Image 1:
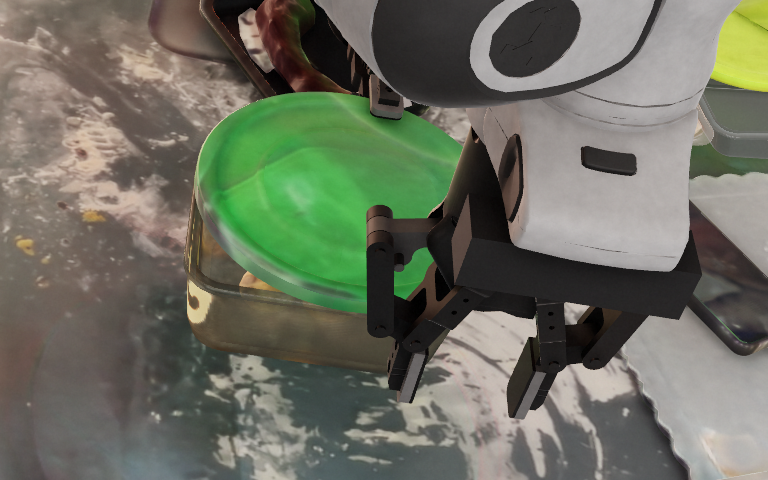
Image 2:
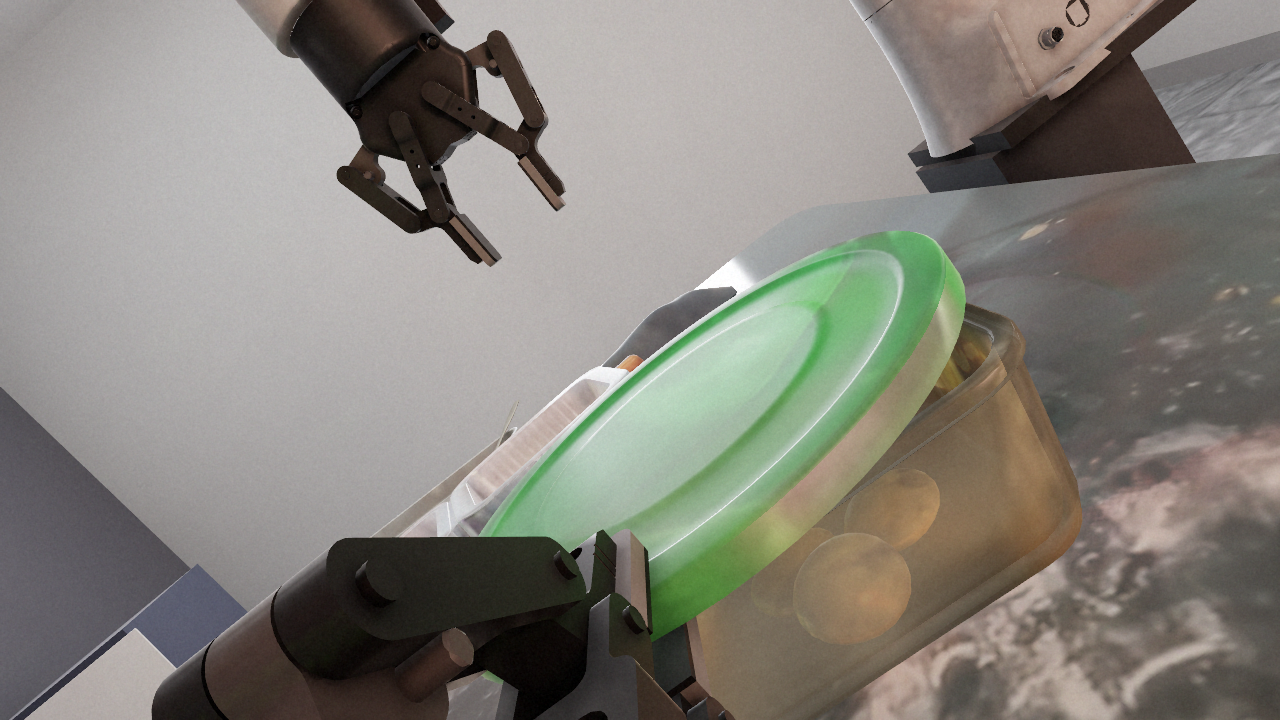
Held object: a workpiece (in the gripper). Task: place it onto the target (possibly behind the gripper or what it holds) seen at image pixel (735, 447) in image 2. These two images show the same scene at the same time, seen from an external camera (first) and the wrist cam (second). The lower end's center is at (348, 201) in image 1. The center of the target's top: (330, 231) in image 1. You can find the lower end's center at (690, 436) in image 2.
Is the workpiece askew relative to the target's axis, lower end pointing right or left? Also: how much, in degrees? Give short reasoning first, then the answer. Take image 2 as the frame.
Lower end at (690, 436)
10 mm back along its center line: (672, 414)
If it were straight, that would be at (672, 414)
The difference has a component of 0.0 px right
At about 2.95 px/mm, that's 0.0 / 2.95 = 0.0 mm
Its tail end leans asin(0.0 / 10) = 0° that way
So: 0 degrees
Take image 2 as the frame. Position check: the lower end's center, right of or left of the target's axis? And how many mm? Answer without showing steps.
Left, 9.8 mm
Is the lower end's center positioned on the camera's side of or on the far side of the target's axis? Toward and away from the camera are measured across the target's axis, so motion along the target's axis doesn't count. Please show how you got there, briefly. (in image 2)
Image 2: lower end at (690, 436), target at (735, 447)
Image 1: lower end at (348, 201), target at (330, 231)
Let g be the gap along the axis, d the offset away from image 2's camera, and s the offset to the right in image 2
s ≈ -9.8 mm
In image 2 it looks 12.5 mm out along the axis: 0.94 g + 0.35 d + 0.01 s = 12.5
In image 1 it looks 21.8 mm out along the axis: 0.74 g - 0.64 d - 0.2 s = 21.8
Solving: g = 17.4 mm, d = -10.8 mm
So: Camera's side
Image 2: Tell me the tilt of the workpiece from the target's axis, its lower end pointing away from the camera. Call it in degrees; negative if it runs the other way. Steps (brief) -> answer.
Lower end at (690, 436)
10 mm back along its center line: (672, 414)
If it were straight, that would be at (672, 414)
The difference has a component of 0.1 px towards the camera
At about 0.8 px/mm, that's 0.1 / 0.8 = 0.1 mm
Its tail end leans asin(0.1 / 10) = 1° that way, so its lower end points away from the camera
So: 1
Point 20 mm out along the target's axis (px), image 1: (336, 208)
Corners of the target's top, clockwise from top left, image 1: (198, 140), (461, 185), (471, 328), (180, 284)
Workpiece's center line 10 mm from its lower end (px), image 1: (351, 189)
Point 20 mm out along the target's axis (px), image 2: (701, 405)
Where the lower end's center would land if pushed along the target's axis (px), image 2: (721, 473)
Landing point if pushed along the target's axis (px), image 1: (343, 220)
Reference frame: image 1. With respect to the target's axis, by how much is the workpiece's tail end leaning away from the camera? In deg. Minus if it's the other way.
0
